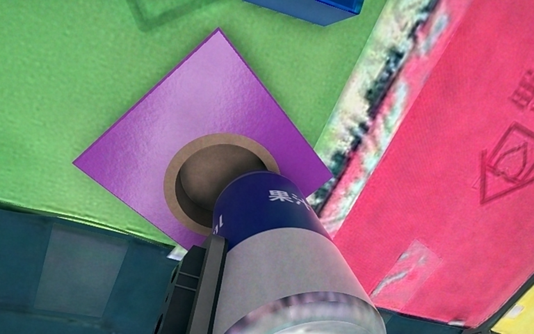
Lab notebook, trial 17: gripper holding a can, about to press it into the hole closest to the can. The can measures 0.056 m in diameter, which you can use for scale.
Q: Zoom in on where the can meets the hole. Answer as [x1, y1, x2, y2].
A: [110, 34, 410, 334]
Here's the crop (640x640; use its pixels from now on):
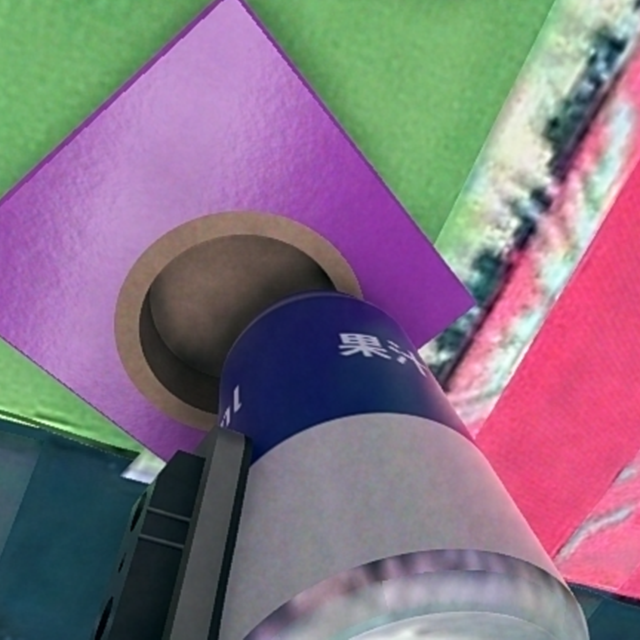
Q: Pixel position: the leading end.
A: (315, 365)
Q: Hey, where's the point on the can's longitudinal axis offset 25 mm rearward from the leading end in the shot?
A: (328, 413)
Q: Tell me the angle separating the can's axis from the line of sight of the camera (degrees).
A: 31
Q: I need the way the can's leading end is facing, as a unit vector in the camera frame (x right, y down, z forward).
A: [-0.17, -0.36, 0.92]
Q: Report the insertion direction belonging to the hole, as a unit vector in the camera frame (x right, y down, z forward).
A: [-0.16, -0.37, 0.91]
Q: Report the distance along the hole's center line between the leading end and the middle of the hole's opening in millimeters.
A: 2.3 mm
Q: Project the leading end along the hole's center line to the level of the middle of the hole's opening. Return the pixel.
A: (314, 361)
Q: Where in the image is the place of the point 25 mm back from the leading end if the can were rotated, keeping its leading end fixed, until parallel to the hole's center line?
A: (328, 414)
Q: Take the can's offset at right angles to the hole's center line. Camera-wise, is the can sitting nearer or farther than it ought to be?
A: farther
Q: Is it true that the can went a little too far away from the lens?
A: Yes
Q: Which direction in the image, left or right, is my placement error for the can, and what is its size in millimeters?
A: Right, 19.2 mm
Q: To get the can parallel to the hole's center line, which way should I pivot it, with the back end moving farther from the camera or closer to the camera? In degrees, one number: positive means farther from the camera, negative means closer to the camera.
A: 0
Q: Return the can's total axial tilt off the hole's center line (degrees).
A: 1
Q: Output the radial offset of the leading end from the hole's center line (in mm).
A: 23.5
